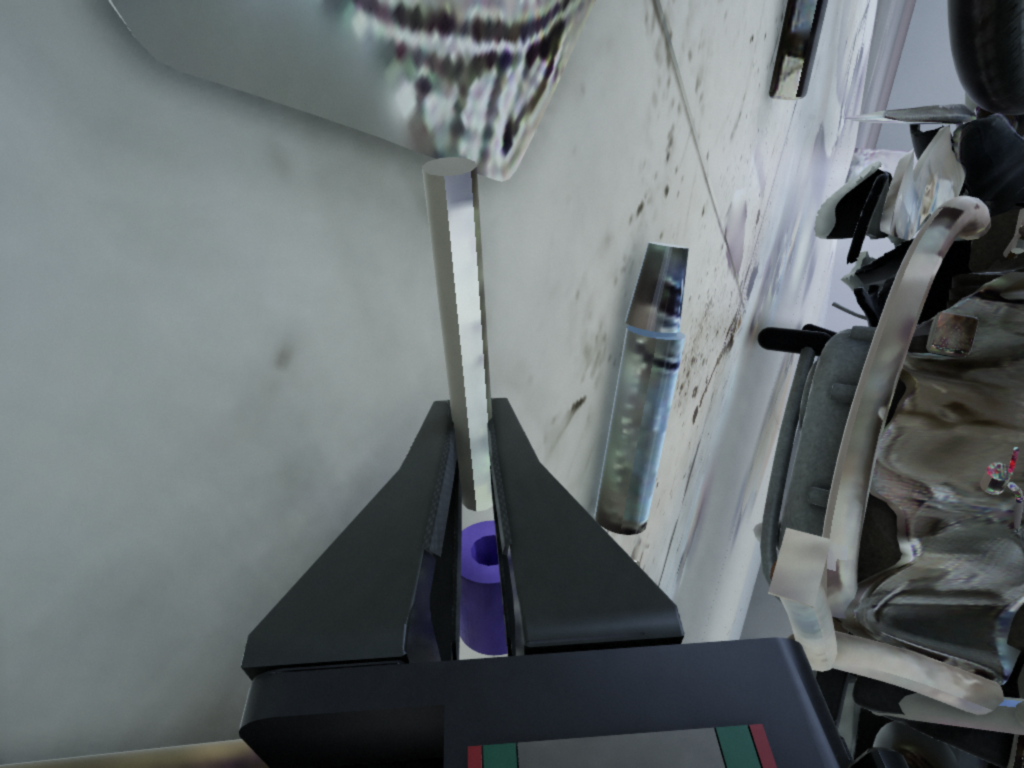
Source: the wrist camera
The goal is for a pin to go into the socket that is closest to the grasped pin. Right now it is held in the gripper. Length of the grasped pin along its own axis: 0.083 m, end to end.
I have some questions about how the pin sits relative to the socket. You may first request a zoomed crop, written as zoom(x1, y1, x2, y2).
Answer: zoom(380, 390, 640, 650)
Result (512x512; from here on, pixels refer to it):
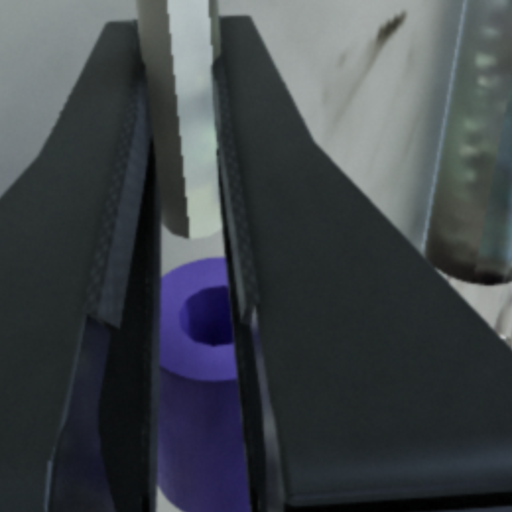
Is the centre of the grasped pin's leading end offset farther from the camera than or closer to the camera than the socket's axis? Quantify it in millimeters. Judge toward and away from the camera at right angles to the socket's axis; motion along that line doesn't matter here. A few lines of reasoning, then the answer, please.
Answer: Leading end at (195, 210), socket at (218, 315)
Gap along the axis ≈ 16.4 mm
Pushed straight in, it lands at (202, 302)
Its miss has a component of 13.7 px farther from the camera
Scale that way ≈ 5.48 px/mm
Offset = 13.7 / 5.48 = 2.5 mm
Answer: 2.5 mm farther
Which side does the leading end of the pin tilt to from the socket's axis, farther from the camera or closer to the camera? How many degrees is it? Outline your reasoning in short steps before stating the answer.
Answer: If it were straight, the pin would be seen about 49° from end-on
It's seen about 41° from end-on
Its rear end leans 49 - 41 = 8° closer to the camera, so its leading end points farther from the camera
Answer: 8° farther
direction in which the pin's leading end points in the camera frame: [0.03, 0.78, 0.63]
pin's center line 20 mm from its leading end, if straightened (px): (184, 83)
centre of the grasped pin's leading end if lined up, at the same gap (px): (211, 222)
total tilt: 8°
